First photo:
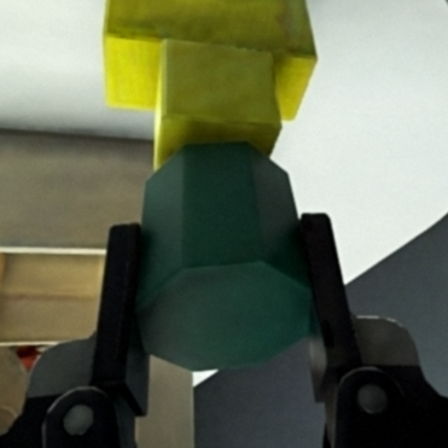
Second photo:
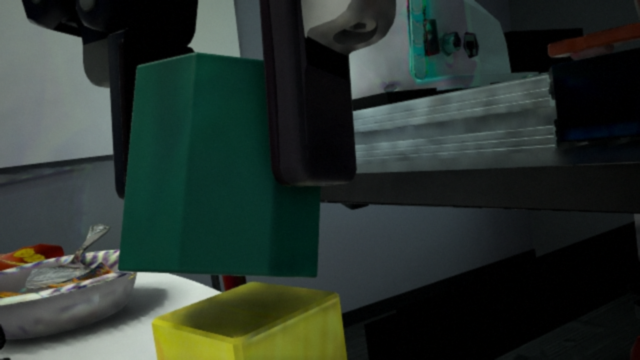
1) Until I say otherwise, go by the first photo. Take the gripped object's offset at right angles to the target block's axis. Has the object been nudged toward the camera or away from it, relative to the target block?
Away from it
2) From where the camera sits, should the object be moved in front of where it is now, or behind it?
in front
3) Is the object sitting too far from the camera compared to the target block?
Yes
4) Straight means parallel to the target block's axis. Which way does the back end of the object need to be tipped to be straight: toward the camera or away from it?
The back end needs to be tipped away from the camera.
